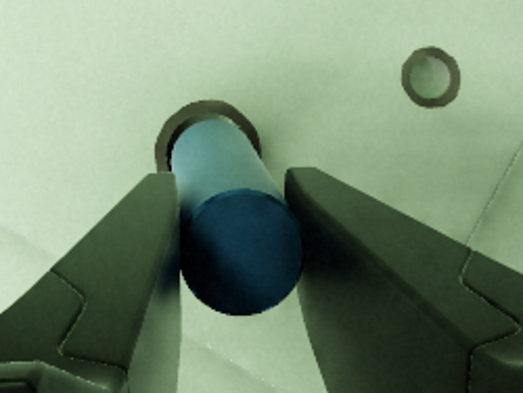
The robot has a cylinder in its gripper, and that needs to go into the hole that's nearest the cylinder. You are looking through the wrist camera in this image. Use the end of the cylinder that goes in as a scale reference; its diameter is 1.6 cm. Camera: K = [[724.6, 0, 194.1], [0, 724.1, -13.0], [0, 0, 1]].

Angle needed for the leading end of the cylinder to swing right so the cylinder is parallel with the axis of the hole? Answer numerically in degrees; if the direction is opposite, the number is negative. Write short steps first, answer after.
Leading end at (212, 160)
30 mm back along its center line: (227, 206)
If it were straight, that would be at (228, 199)
The difference has a component of 1.4 px left
At about 6.59 px/mm, that's 1.4 / 6.59 = 0.2 mm
Its back end leans asin(0.2 / 30) = 0° that way
=> 0
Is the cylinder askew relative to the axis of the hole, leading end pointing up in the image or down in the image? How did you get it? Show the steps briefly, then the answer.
Leading end at (212, 160)
30 mm back along its center line: (227, 206)
If it were straight, that would be at (228, 199)
The difference has a component of 7.0 px down in the image
At about 6.69 px/mm, that's 7.0 / 6.69 = 1.0 mm
Its back end leans asin(1.0 / 30) = 2° that way, so its leading end points up in the image
=> up
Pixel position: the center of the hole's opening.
(207, 155)
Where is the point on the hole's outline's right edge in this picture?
(250, 154)
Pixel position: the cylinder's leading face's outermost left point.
(171, 161)
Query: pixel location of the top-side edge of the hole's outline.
(207, 112)
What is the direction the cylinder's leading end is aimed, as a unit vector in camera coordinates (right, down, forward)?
[-0.05, 0.01, 1.00]
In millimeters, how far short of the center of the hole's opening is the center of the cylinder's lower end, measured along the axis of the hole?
Hard to tell from nearly end-on: probably 1 to 18 mm. A look from the side would help.
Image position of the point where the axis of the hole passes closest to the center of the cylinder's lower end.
(211, 163)
